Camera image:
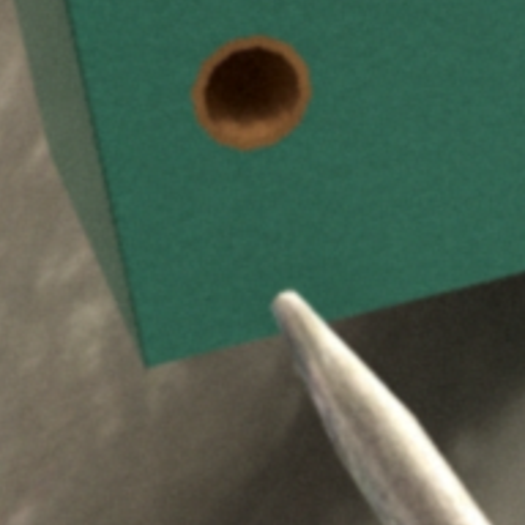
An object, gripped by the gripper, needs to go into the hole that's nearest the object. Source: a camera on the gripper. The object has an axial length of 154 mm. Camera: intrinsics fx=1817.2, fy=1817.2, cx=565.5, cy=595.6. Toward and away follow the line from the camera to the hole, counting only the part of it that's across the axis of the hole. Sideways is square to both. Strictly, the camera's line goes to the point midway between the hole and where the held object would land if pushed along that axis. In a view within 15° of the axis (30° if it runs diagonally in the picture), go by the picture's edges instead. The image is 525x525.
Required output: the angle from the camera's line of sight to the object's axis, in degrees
43
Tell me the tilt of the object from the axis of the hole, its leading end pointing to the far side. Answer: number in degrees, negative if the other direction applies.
-8
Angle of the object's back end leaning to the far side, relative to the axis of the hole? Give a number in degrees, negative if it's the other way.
+8
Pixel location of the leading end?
(285, 303)
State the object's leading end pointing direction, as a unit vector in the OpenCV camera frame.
[-0.49, -0.67, 0.56]
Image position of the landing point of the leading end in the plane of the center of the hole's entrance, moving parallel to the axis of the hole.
(180, 116)
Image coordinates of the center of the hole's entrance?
(252, 93)
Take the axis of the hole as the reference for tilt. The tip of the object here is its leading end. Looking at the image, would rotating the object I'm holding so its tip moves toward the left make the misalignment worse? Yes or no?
Yes
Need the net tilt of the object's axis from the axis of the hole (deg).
8
